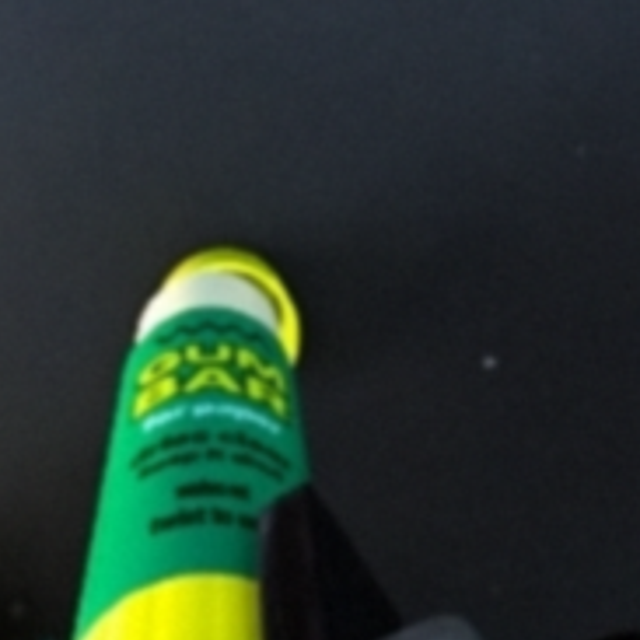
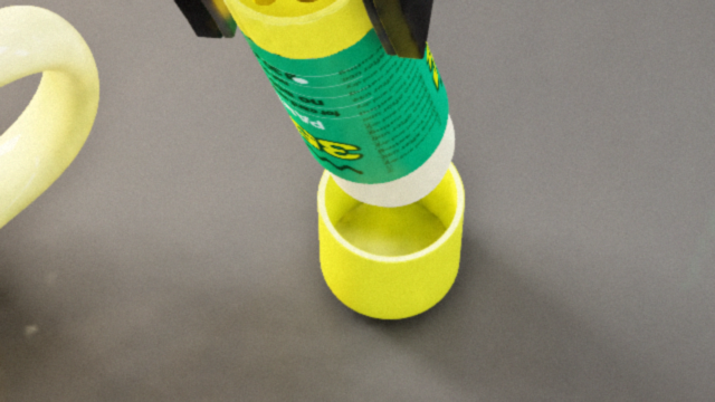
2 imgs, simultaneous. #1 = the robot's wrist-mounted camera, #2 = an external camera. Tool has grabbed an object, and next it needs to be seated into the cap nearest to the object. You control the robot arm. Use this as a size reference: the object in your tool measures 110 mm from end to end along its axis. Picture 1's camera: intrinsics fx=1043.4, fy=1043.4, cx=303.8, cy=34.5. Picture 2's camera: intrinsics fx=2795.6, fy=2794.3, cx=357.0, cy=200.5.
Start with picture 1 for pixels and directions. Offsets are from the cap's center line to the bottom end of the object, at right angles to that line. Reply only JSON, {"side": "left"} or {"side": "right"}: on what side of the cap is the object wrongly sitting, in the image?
{"side": "left"}
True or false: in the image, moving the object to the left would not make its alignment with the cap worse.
False
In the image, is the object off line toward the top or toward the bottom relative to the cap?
Toward the top
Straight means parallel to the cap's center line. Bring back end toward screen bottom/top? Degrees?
Toward screen top, 14°
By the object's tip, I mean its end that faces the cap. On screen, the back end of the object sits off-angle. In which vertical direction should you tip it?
Up
